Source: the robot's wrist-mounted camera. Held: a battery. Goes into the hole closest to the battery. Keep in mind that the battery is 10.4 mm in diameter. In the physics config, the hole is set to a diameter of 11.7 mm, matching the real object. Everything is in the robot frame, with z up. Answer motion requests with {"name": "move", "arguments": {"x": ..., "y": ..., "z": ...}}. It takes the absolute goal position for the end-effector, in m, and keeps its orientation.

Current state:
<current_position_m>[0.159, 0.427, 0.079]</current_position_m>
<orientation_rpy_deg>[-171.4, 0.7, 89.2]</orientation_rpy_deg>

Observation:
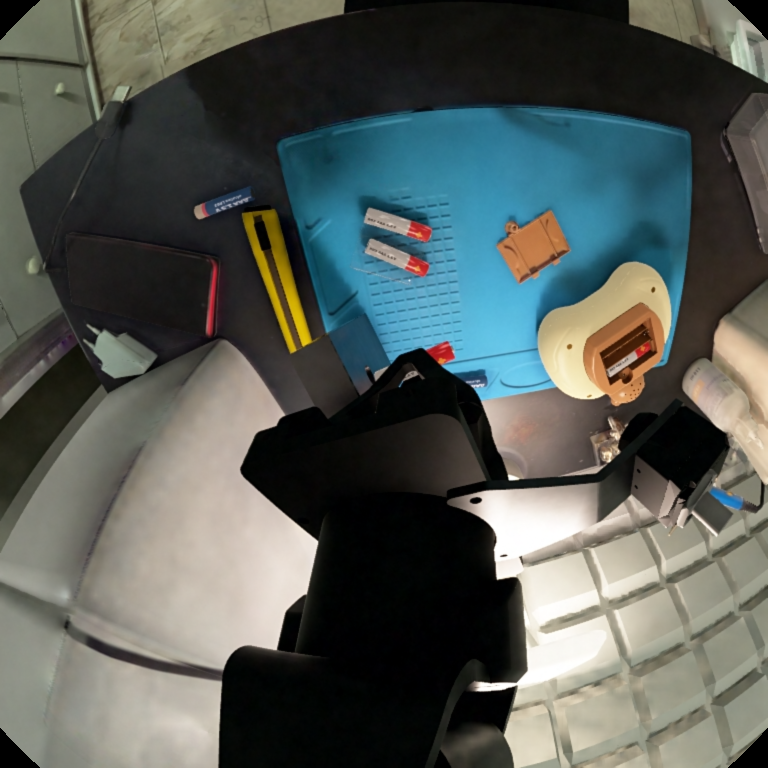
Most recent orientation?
[-171.4, 0.7, 89.2]
